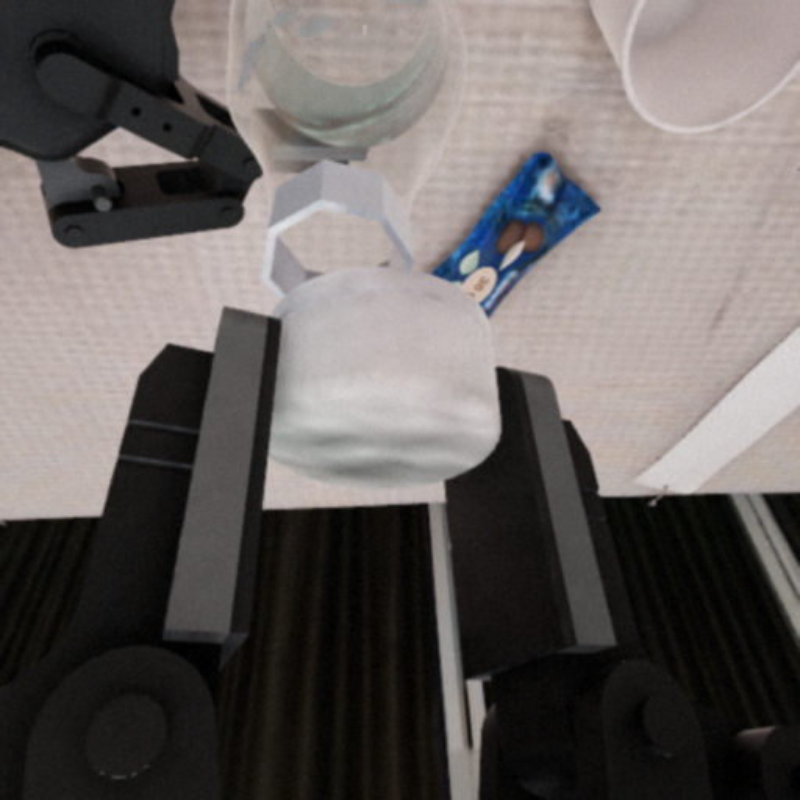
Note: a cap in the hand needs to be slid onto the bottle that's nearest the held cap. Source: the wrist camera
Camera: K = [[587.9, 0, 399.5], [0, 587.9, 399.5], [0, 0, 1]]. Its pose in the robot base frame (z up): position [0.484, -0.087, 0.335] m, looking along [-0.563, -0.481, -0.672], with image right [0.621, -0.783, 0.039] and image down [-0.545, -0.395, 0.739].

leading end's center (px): (379, 341)
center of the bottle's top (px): (336, 269)
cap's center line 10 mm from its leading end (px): (379, 402)
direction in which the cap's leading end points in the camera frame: [-0.01, -0.87, 0.49]
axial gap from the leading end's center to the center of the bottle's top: 21 mm
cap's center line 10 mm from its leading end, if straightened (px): (380, 392)
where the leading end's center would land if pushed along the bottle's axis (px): (377, 254)
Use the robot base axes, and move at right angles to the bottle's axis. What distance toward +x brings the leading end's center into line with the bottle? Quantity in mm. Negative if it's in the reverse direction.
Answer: -7
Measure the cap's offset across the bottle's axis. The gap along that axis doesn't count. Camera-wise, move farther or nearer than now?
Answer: Farther
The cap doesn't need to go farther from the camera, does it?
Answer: Yes, it does.
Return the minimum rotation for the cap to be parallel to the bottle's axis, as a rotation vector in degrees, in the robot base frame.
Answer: [-7, 11, 0]
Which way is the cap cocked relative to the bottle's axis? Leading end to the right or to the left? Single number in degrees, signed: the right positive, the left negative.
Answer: 1
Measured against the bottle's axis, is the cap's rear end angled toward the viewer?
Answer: no
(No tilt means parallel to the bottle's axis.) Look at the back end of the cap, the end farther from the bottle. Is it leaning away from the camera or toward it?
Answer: Away
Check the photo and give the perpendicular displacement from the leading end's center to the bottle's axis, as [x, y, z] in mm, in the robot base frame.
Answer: [-6.6, 3.7, 0.0]
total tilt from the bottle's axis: 13°
